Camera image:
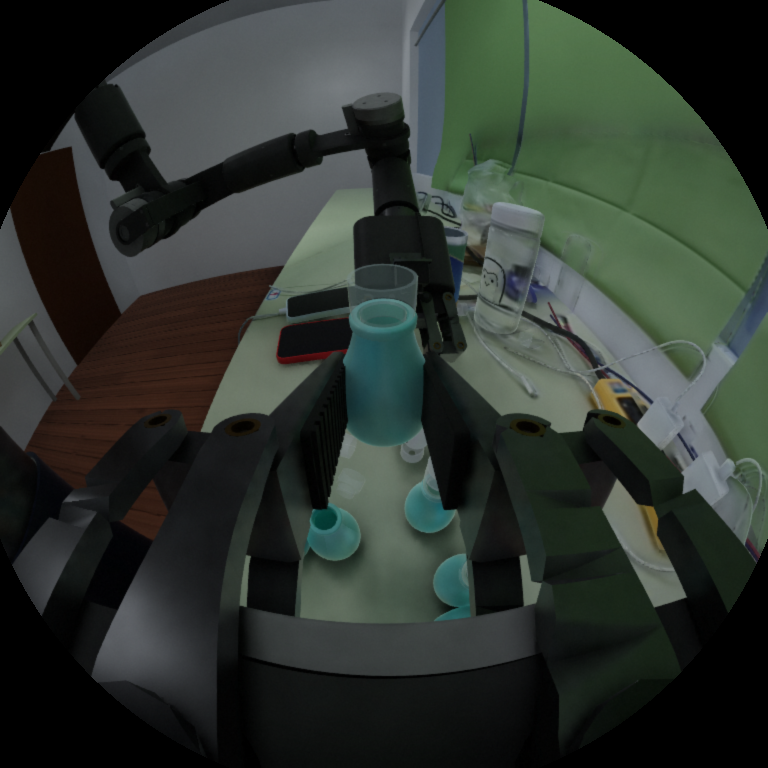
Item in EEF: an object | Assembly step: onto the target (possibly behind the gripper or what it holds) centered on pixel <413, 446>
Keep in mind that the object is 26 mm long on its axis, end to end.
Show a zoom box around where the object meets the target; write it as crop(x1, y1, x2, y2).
crop(370, 390, 470, 490)
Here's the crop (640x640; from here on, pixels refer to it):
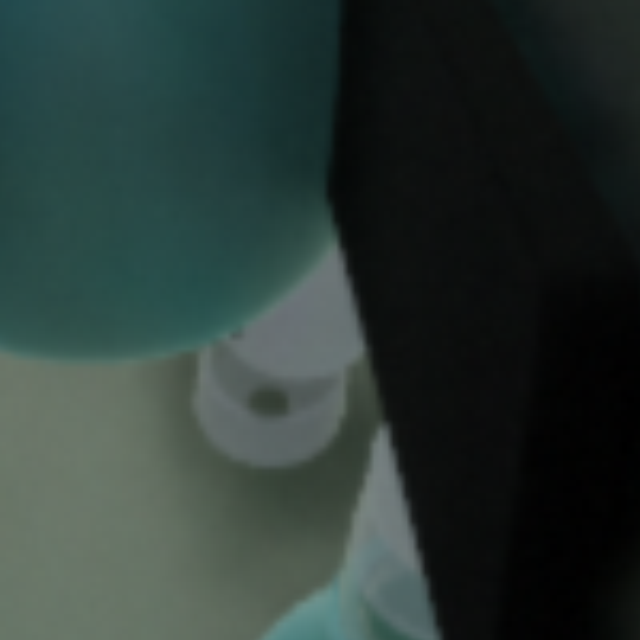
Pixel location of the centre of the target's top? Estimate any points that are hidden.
(275, 360)
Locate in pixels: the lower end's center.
(298, 316)
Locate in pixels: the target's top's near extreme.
(265, 422)
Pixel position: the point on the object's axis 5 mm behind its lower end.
(299, 293)
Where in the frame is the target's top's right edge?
(348, 370)
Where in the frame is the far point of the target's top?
(284, 300)
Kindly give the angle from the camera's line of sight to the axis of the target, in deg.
33
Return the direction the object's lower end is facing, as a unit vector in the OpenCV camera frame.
[0.07, 0.73, 0.68]
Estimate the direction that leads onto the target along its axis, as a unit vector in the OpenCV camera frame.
[0.00, 0.71, 0.70]
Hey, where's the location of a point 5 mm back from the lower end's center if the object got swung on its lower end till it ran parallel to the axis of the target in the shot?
(302, 294)
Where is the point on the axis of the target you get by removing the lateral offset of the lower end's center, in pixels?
(281, 314)
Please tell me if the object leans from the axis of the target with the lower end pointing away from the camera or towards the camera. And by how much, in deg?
1° towards
